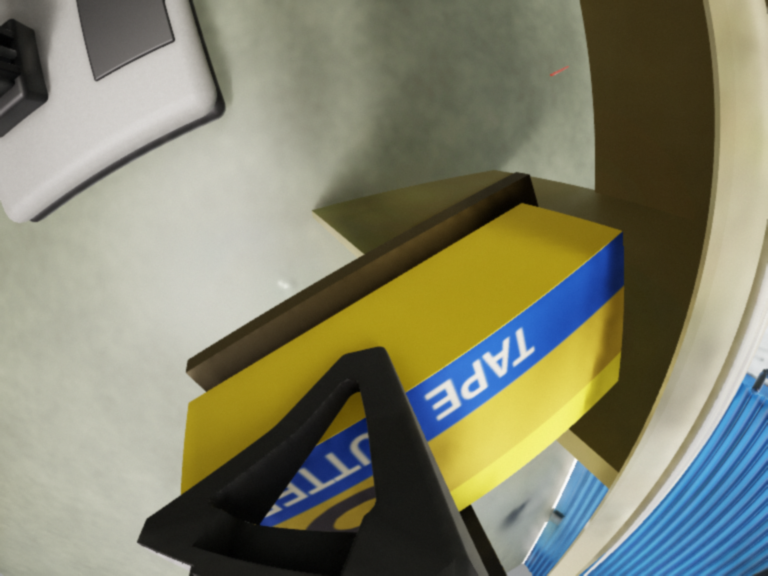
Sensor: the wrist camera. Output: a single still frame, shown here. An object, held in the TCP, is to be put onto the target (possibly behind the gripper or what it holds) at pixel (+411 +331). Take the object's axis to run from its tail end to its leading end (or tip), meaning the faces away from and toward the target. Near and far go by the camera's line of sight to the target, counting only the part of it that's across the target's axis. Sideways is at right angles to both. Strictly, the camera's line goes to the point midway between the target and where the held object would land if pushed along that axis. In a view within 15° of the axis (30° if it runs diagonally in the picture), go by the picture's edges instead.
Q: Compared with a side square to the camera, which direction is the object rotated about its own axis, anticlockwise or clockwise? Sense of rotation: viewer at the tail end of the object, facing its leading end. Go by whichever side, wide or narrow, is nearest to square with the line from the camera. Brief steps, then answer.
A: Across its leading end, its midline runs from (247, 457) to (537, 276)
Square to the camera, that would run from (260, 467) to (533, 261)
So it's rolled about 7° clockwise
So: Clockwise
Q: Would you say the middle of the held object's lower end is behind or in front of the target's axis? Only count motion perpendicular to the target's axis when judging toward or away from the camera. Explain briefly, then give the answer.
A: Leading end at (400, 369), target at (411, 331)
Gap along the axis ≈ 10.3 mm
Pushed straight on, it lands at (391, 357)
Its miss has a component of 7.3 px away from the viewer
Scale that way ≈ 1.59 px/mm
Offset = 7.3 / 1.59 = 4.6 mm
So: Behind
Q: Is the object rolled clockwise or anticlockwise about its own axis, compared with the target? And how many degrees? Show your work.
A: Across its leading end, its midline runs from (247, 457) to (537, 276)
Matched to the target, that would run from (246, 456) to (537, 277)
So it's rolled about 1° anticlockwise
So: Anticlockwise, 1°
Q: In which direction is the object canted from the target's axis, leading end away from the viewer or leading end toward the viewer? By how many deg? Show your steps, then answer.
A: Leading end at (400, 369)
50 mm back along its center line: (458, 441)
If it were straight, that would be at (459, 443)
The difference has a component of 2.0 px toward the viewer
At about 1.41 px/mm, that's 2.0 / 1.41 = 1.4 mm
Its tail end leans asin(1.4 / 50) = 2° that way, so its leading end points away from the viewer
So: Away, 2°
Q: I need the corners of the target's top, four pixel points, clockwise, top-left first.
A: (186, 371), (537, 169), (557, 297), (289, 471)
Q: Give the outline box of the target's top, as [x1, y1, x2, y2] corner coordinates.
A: [186, 169, 557, 471]
